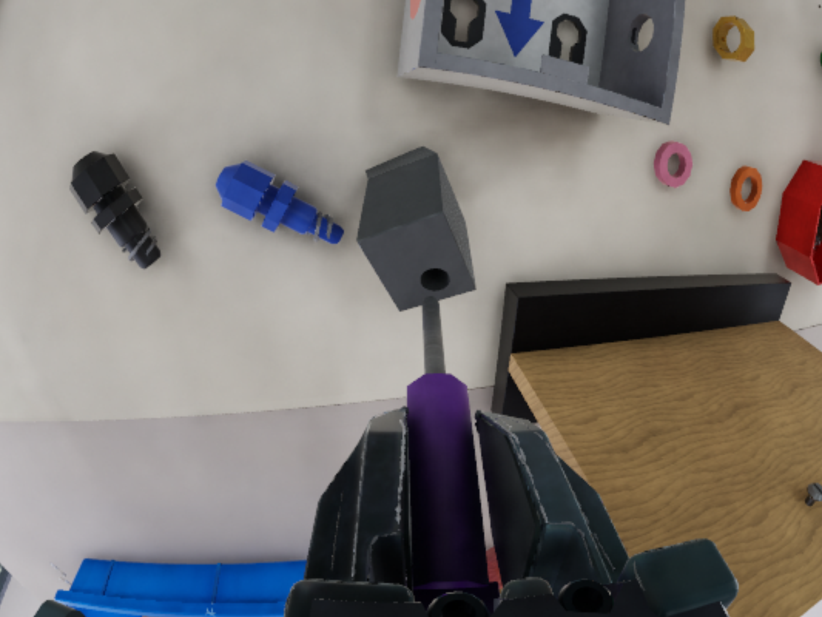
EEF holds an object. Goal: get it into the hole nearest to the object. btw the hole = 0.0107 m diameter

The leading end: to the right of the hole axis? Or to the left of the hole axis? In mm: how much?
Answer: Left, 2 mm

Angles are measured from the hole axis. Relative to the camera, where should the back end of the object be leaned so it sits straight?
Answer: Away from the camera

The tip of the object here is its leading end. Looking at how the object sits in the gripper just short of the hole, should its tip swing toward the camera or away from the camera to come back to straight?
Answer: Its tip should swing 6° toward the camera.

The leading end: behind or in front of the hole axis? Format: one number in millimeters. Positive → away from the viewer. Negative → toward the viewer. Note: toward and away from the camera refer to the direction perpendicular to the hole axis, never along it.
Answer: 0

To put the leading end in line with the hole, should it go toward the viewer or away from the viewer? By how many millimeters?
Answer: 0 mm

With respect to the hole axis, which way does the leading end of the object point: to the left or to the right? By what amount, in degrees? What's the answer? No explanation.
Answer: Left, 1 deg

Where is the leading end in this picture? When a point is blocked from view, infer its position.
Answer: (430, 299)

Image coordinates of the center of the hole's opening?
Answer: (435, 279)

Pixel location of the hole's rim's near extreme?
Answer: (434, 268)

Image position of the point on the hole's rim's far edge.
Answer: (435, 290)

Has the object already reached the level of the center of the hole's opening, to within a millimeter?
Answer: No

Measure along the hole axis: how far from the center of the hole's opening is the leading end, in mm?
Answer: 10 mm

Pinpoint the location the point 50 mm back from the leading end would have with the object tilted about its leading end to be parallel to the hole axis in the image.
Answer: (433, 428)

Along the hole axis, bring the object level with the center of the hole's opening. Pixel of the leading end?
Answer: (429, 280)

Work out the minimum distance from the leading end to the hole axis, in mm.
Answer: 2 mm
